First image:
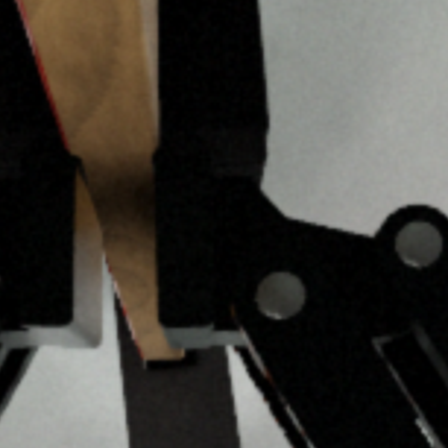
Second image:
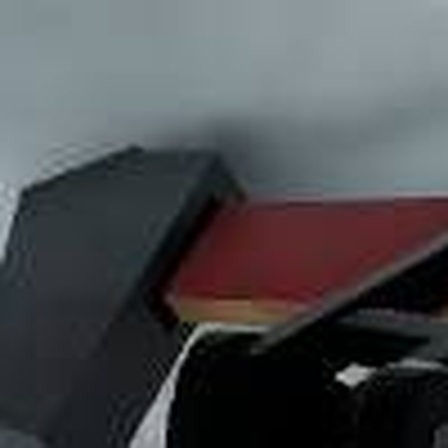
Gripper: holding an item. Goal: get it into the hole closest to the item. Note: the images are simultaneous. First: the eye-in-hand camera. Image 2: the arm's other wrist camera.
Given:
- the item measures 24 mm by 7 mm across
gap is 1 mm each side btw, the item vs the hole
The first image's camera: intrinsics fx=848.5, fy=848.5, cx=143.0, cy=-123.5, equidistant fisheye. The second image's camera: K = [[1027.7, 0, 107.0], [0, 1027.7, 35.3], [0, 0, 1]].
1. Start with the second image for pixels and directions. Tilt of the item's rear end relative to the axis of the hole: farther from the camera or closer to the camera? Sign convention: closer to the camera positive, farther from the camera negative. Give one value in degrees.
-1
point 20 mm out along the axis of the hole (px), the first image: (160, 269)
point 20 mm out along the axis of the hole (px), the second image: (280, 269)
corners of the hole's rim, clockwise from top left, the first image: (129, 227), (180, 221), (199, 365), (144, 371)
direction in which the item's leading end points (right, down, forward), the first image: [0.06, 0.68, 0.73]
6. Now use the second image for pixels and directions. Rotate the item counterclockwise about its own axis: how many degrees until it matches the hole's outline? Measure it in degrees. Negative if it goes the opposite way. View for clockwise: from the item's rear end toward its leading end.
6
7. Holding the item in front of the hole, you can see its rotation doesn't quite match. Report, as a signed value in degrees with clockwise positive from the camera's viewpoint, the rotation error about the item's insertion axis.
+6 degrees
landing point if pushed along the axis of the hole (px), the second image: (191, 259)
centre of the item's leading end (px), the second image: (201, 260)
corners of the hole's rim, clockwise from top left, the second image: (211, 191), (233, 223), (169, 334), (144, 302)
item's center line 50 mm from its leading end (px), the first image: (142, 178)
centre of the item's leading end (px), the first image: (162, 291)
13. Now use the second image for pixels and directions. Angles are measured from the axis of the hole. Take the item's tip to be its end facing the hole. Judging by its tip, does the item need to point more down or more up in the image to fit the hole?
up
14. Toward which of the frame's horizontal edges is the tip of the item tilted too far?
Toward the bottom edge
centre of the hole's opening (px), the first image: (163, 295)
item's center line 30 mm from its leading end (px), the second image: (346, 263)
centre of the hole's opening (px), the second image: (191, 260)
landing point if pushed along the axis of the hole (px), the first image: (162, 293)
